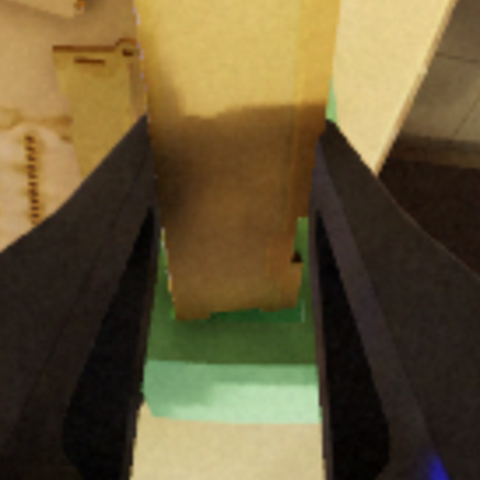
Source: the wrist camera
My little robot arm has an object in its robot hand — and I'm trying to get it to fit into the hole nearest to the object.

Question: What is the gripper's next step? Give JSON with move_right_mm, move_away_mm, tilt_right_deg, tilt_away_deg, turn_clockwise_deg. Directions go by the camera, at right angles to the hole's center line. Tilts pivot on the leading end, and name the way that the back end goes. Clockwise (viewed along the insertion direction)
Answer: {"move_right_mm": 0.6, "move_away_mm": 0.4, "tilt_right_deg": -1, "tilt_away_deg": 1, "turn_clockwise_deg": 10}
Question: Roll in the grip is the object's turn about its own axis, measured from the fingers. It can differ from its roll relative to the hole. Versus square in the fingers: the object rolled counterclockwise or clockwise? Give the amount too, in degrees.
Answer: counterclockwise, 9°
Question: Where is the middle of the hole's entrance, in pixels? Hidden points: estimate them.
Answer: (237,309)
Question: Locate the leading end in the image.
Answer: (234,309)
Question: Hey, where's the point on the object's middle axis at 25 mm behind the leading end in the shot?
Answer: (235,251)
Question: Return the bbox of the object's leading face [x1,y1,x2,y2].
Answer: [173, 298, 295, 320]
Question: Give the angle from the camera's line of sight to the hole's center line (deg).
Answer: 28°
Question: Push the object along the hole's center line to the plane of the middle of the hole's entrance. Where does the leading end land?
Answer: (234,311)
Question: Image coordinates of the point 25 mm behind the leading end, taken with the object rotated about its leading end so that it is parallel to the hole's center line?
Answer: (233,249)
